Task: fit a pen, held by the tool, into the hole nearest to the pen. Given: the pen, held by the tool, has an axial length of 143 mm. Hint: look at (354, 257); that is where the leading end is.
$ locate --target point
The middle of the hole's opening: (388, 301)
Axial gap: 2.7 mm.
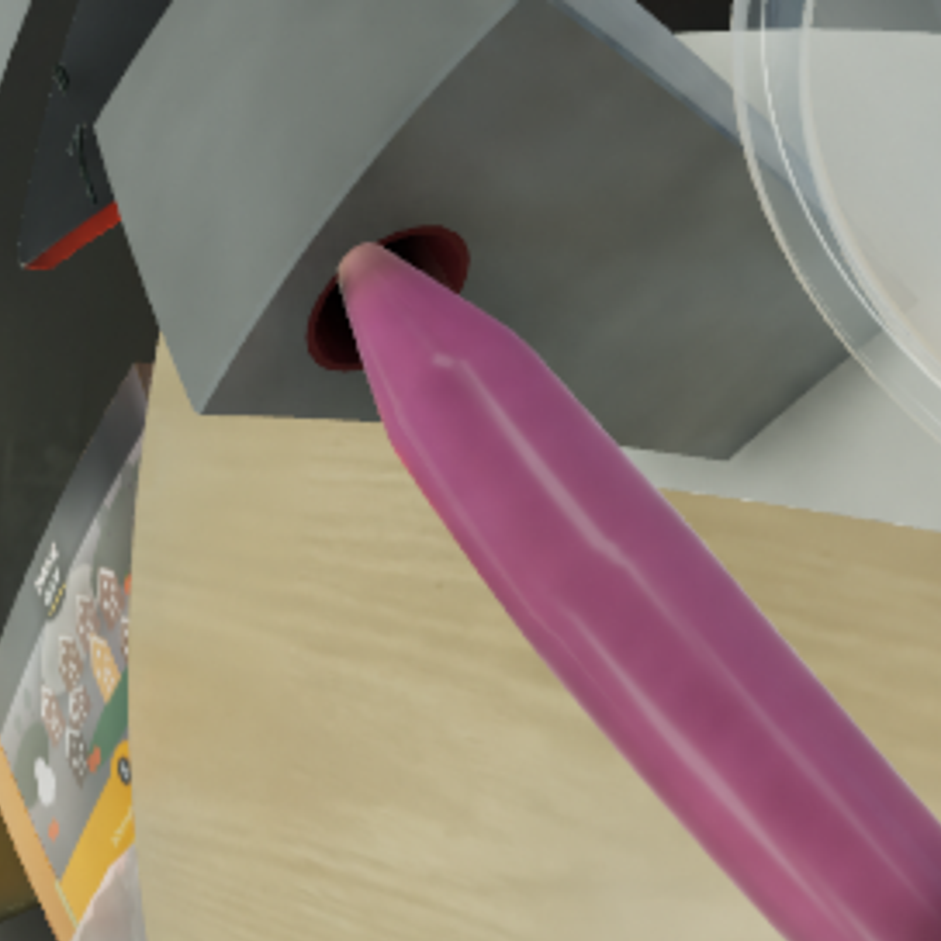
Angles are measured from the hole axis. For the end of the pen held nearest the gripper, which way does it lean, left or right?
right

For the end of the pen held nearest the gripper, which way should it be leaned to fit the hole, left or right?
left

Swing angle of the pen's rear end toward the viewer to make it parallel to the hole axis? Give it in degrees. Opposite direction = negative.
4

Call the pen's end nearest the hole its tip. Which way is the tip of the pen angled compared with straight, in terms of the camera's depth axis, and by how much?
Toward the camera, 4°

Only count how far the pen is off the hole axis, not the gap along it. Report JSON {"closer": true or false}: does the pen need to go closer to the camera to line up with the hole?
{"closer": false}

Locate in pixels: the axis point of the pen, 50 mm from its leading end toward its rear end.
(862, 884)

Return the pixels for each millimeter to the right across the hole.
14.3

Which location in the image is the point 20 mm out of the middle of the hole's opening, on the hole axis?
(512, 503)

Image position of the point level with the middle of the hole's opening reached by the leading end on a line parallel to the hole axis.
(340, 232)
